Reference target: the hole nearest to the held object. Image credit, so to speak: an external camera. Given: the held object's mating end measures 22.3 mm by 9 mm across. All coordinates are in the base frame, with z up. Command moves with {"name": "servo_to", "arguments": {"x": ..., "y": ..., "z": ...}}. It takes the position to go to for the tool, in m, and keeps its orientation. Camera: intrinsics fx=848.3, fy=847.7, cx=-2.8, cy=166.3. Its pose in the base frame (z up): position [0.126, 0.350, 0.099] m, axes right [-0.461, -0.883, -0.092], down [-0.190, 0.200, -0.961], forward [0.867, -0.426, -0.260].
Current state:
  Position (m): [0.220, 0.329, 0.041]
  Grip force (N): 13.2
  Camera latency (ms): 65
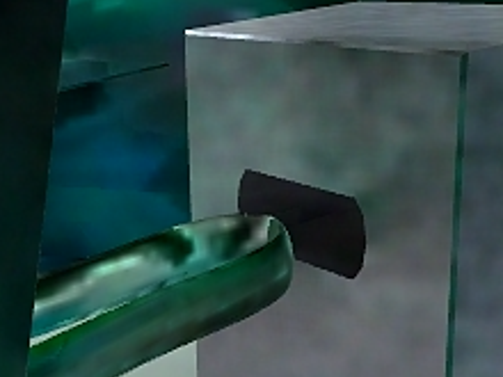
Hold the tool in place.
{"name": "servo_to", "arguments": {"x": 0.220, "y": 0.329, "z": 0.041}}
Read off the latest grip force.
13.2 N
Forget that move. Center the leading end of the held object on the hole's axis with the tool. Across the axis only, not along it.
{"name": "servo_to", "arguments": {"x": 0.219, "y": 0.329, "z": 0.044}}
